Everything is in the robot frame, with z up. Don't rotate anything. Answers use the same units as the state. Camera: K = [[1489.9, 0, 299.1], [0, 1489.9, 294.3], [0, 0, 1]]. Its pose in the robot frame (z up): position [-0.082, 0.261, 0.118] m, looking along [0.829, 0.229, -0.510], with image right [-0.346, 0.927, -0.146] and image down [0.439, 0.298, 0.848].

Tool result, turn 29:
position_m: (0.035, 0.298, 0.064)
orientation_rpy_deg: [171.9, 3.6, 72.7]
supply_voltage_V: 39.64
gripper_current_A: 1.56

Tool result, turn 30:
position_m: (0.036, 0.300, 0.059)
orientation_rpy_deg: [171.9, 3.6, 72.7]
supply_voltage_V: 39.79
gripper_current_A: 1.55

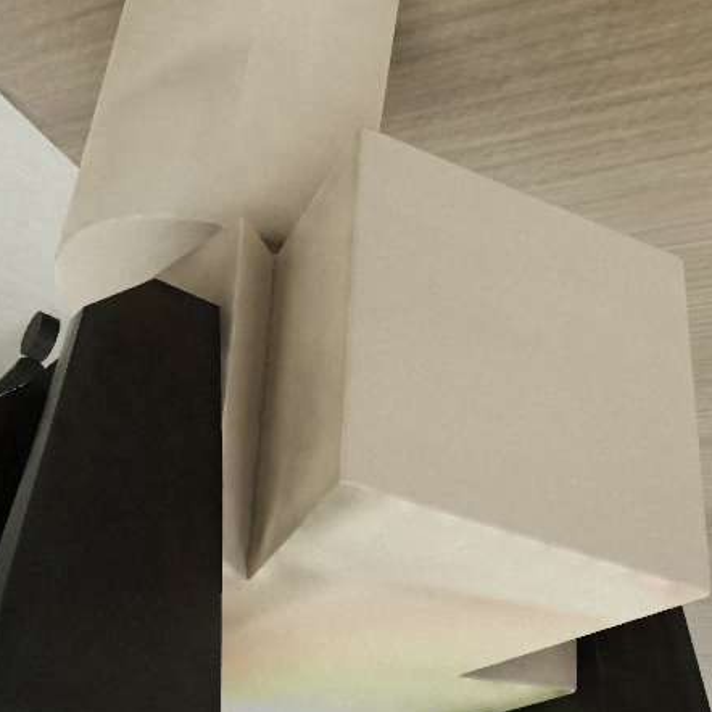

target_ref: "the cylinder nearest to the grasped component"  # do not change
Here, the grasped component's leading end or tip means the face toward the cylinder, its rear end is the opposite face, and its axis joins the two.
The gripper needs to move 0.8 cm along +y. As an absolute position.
(0.036, 0.308, 0.059)
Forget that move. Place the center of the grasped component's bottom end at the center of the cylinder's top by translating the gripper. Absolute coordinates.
(0.042, 0.286, 0.055)
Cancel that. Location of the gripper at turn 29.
(0.035, 0.298, 0.064)
